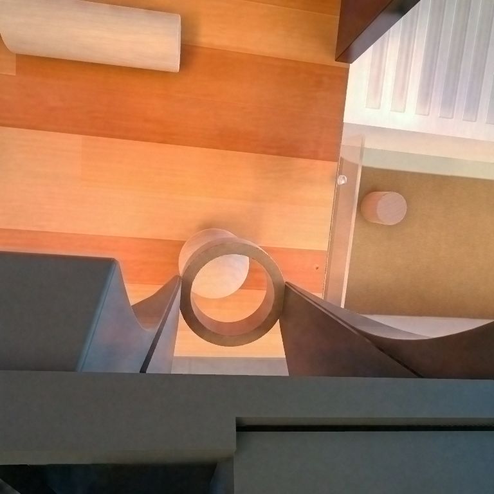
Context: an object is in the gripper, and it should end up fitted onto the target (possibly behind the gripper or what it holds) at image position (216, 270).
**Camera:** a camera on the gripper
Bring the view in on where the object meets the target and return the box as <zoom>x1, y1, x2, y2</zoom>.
<zoom>170, 190, 340, 360</zoom>
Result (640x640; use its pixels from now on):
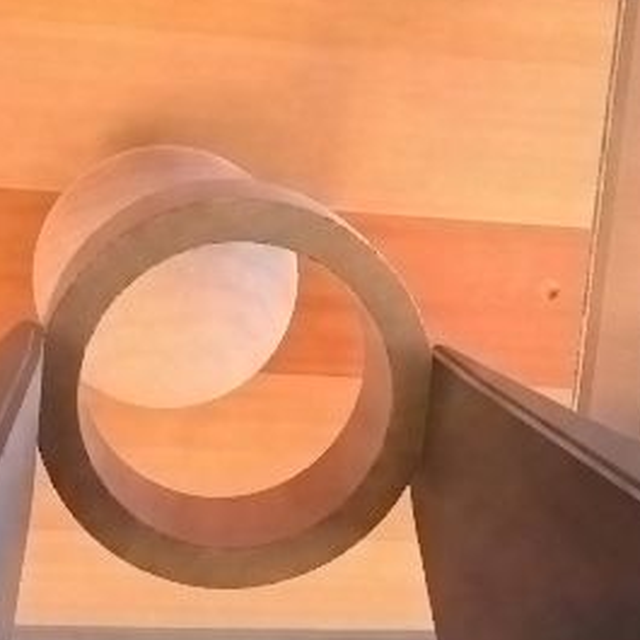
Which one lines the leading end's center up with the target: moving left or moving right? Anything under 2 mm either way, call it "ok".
Left
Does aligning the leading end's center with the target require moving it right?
No
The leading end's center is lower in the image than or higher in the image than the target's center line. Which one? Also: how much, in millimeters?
2.6 mm higher
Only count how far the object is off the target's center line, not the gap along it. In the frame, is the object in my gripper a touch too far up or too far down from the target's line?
up
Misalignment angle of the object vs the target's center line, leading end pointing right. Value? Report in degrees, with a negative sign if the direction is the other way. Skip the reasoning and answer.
0.5
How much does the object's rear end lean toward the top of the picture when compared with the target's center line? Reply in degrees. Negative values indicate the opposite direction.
-0.2
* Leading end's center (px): x=224, y=359
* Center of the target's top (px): x=174, y=302
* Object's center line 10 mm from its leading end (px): x=232, y=383
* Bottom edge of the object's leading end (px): x=225, y=535
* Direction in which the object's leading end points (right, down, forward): [-0.13, -0.15, 0.98]
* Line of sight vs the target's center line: 12.5 degrees
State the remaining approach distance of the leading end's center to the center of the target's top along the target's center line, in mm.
Unclear from nearly end-on: about 31 to 52 mm. A side view would help.
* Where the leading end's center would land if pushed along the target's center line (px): x=194, y=284
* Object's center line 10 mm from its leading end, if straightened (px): x=233, y=383
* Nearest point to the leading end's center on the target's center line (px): x=198, y=383
